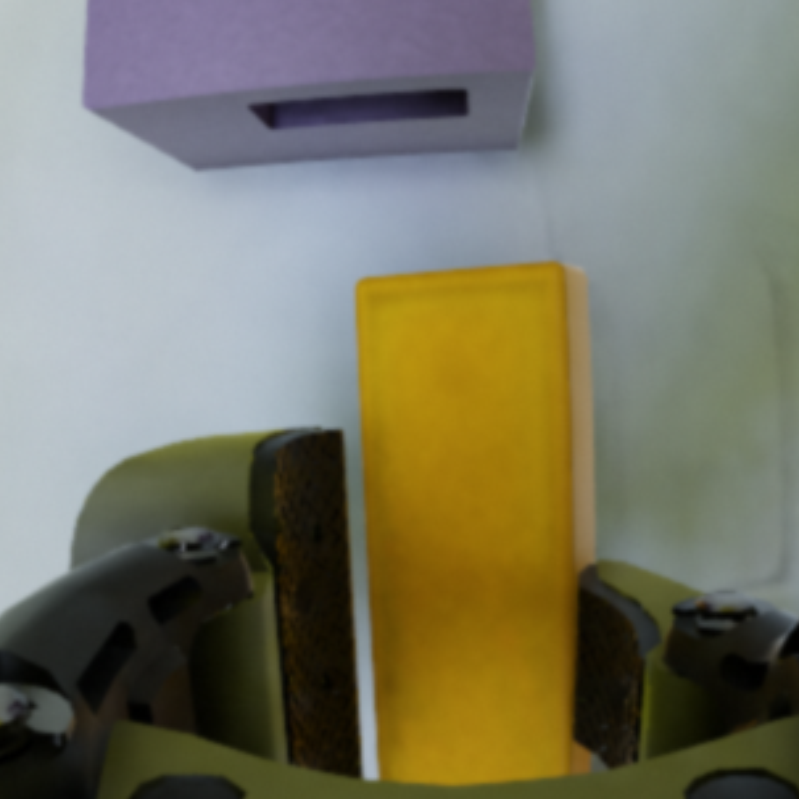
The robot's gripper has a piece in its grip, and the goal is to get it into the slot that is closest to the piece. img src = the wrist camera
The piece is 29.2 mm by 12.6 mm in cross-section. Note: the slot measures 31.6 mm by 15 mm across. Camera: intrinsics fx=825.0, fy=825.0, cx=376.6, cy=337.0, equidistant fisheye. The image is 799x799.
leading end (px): (469,271)
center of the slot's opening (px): (361,109)
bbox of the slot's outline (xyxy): [245, 88, 468, 129]
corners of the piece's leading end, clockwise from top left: (350,277), (562,259), (588,266), (394,282)
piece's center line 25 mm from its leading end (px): (477,459)
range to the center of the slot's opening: 12.4 cm
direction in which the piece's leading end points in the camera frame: [-0.04, -1.00, 0.01]
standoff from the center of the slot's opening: 25.7 mm
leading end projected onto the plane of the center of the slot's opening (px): (460,85)
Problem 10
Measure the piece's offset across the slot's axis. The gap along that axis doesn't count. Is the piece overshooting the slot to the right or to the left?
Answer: right
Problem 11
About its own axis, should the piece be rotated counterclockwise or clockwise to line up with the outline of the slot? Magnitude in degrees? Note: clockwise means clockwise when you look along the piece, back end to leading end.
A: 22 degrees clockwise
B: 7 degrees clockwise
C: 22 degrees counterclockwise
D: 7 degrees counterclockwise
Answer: A
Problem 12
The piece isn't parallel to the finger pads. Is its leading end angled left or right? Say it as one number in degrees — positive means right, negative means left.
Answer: 0
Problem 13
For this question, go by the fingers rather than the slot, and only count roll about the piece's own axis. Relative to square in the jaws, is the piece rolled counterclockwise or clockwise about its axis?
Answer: counterclockwise
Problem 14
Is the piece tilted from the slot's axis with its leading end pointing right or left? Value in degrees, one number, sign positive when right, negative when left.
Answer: 0
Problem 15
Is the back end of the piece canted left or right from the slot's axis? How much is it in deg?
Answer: 0 degrees
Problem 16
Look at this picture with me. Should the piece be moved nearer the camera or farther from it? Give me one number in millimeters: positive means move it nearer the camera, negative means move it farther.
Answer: -10.0 mm
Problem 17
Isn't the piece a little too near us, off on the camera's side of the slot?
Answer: Yes
